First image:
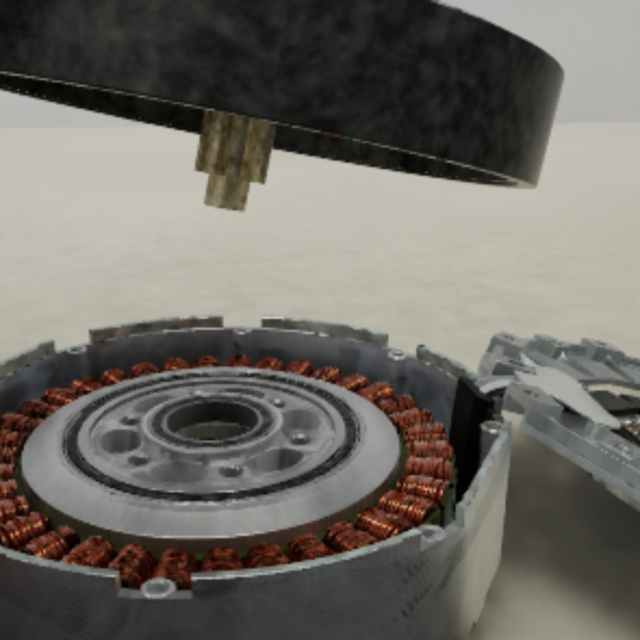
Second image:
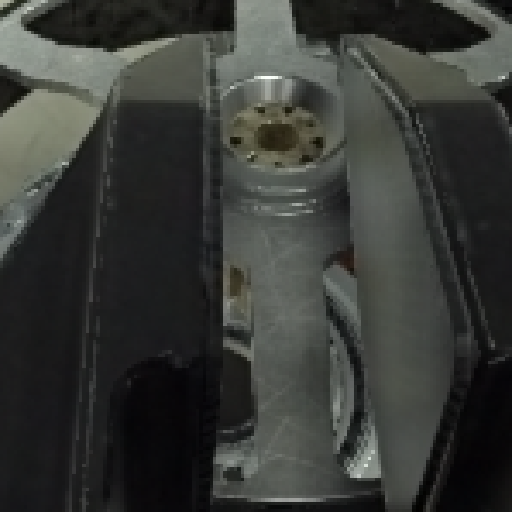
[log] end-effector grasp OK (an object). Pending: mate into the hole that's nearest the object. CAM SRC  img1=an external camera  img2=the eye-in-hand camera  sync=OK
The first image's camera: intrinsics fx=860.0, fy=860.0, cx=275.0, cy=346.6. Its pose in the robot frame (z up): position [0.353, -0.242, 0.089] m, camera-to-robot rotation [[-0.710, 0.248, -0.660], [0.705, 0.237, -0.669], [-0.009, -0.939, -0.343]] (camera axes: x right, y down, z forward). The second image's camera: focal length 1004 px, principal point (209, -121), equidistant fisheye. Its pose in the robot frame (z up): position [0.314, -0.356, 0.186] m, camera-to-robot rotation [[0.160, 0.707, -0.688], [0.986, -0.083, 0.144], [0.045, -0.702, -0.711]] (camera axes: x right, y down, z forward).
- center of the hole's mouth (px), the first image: (212, 419)
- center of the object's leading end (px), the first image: (224, 208)
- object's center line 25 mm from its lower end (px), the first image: (255, 33)
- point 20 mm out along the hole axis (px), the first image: (208, 302)
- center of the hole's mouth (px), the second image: (218, 383)
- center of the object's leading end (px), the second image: (257, 298)
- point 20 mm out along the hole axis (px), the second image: (225, 345)
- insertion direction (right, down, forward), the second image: [-0.04, 0.70, 0.71]
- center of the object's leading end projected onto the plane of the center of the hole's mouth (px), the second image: (238, 374)
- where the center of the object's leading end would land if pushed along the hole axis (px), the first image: (230, 423)

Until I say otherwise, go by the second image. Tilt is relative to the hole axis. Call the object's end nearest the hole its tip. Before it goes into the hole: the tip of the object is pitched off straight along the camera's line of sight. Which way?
Toward the lens

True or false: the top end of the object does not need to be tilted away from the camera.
True

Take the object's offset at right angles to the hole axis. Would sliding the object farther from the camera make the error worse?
Yes

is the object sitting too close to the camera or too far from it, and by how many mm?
too far from the camera, 2 mm
